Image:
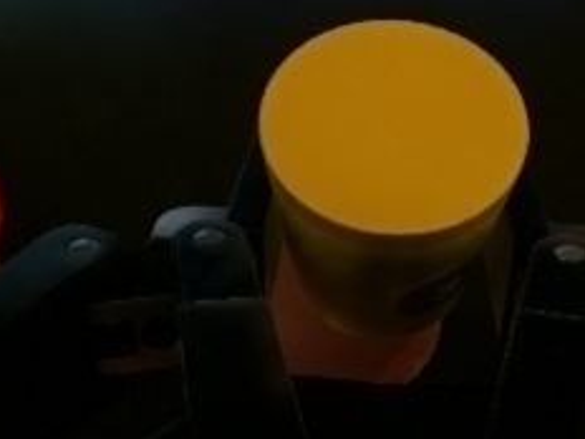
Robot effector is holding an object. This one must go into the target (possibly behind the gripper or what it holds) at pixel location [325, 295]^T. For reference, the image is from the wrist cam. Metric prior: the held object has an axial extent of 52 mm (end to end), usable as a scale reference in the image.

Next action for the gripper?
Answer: Tilt the object's top 14 degrees to the far side, pivoting on its leading end. Move the object 12.0 mm left. Then slide it straight in.
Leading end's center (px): (380, 262)
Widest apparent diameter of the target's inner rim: 197 px
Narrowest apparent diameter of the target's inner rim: 149 px
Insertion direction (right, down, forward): [-0.05, 0.86, 0.51]
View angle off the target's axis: 40 degrees
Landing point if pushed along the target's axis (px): (377, 302)
